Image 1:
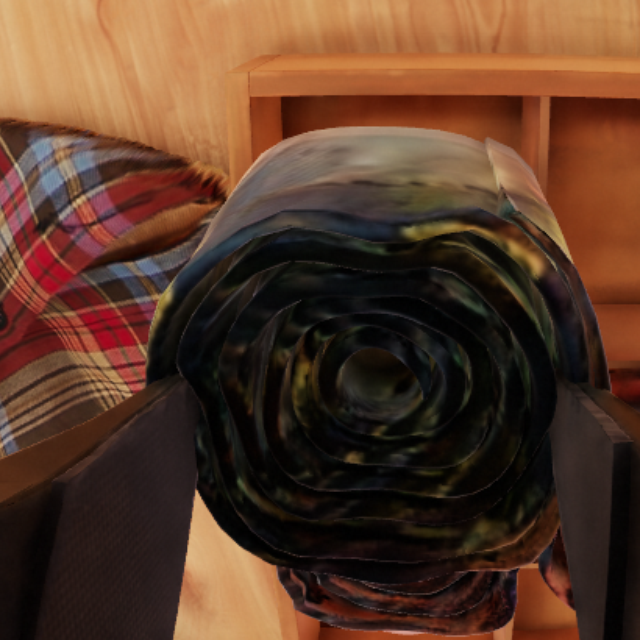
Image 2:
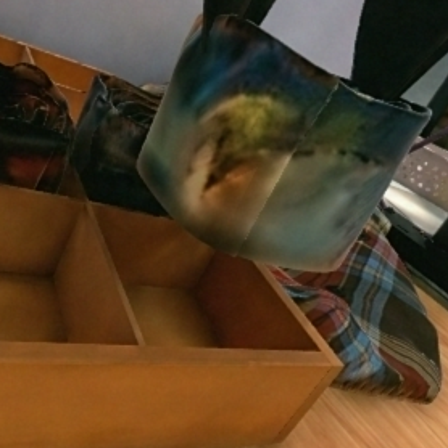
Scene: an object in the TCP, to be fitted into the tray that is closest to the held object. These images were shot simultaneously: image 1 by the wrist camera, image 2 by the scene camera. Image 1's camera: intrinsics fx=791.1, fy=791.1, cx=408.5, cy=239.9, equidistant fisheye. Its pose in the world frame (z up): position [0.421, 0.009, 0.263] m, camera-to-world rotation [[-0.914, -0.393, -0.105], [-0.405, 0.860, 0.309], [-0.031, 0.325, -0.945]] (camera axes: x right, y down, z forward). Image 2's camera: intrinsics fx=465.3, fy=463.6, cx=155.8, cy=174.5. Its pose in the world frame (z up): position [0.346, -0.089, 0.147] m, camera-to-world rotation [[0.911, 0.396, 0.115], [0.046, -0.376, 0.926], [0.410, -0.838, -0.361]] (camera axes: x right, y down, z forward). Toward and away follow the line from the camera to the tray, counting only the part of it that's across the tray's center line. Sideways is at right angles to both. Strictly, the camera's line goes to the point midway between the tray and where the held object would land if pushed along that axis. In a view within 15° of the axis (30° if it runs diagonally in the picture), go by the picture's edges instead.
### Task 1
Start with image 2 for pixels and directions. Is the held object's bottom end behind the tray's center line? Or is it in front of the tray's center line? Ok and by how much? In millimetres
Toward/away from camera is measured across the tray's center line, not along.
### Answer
behind, 0.3 mm
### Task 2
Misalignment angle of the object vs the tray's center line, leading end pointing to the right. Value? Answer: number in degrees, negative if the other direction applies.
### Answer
2.9
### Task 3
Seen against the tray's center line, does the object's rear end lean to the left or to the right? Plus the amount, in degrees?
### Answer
left, 2.9 degrees
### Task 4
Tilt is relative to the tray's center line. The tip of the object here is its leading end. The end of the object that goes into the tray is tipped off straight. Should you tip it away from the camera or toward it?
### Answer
away
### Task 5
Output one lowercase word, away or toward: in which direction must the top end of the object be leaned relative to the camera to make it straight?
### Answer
toward
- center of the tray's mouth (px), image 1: [395, 235]
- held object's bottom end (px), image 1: [390, 281]
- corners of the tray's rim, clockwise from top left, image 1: [248, 95], [542, 94], [529, 362], [267, 359]
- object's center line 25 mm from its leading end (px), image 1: [386, 330]
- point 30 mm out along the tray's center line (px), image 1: [389, 273]
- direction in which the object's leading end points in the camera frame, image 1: [0.01, -0.38, 0.93]
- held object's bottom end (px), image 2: [234, 208]
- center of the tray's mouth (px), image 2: [198, 273]
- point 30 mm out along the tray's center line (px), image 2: [231, 216]
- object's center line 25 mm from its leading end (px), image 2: [262, 153]
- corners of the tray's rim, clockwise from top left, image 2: [89, 203], [228, 230], [321, 353], [146, 347]
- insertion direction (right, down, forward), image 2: [-0.41, 0.84, 0.36]
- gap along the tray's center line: 33.6 mm
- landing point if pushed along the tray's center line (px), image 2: [197, 272]
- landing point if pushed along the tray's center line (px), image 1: [396, 237]
